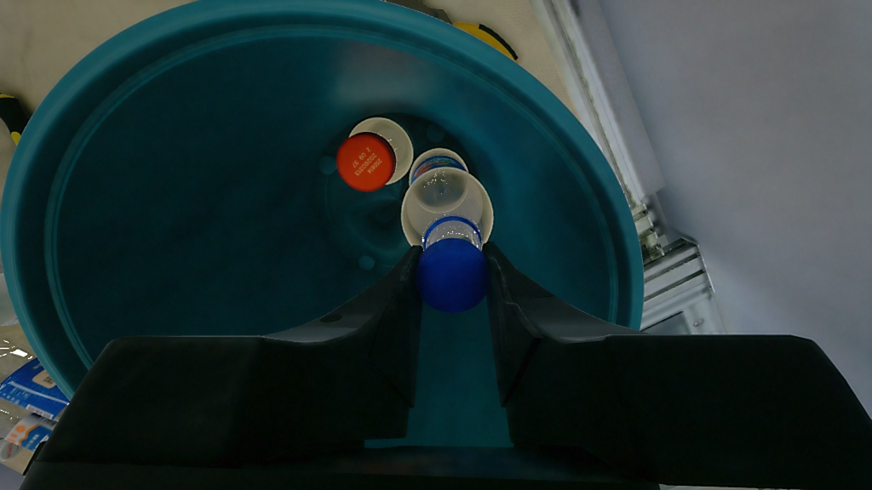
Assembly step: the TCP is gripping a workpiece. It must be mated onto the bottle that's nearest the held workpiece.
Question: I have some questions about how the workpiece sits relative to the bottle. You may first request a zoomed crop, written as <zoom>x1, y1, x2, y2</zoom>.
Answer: <zoom>390, 200, 510, 320</zoom>
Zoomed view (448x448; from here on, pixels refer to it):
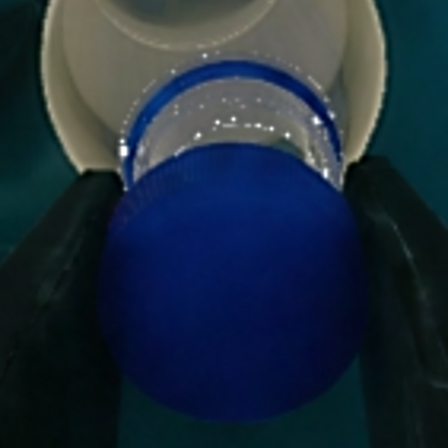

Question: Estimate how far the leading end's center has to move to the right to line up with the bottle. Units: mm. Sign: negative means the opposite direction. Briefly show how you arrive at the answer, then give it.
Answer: Leading end at (232, 261), bottle at (241, 205)
Gap along the axis ≈ 14.7 mm
Pushed straight on, it lands at (223, 210)
Its miss has a component of 17.9 px to the left
Scale that way ≈ 7.7 px/mm
Offset = 17.9 / 7.7 = 2.3 mm
So: +2.3
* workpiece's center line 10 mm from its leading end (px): (232, 301)
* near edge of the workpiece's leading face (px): (209, 142)
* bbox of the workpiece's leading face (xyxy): [103, 140, 362, 372]
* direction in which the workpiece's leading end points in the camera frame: [0.04, -0.37, 0.93]
